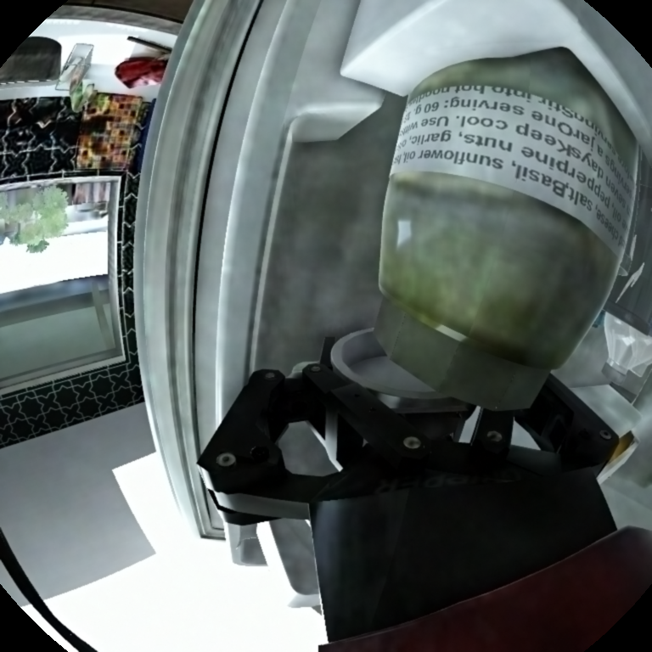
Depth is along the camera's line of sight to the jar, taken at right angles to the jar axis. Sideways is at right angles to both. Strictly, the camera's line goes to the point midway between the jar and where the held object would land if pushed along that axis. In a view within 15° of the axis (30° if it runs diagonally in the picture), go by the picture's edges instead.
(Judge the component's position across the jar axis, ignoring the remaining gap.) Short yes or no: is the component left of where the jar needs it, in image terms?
Yes
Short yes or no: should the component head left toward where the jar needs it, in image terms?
No
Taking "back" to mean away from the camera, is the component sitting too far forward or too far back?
too far back
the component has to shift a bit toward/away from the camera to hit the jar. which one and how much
toward, 21.6 mm
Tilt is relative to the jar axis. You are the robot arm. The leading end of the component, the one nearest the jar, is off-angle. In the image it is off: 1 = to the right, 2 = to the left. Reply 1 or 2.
2
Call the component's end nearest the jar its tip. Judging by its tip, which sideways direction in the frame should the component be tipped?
Right
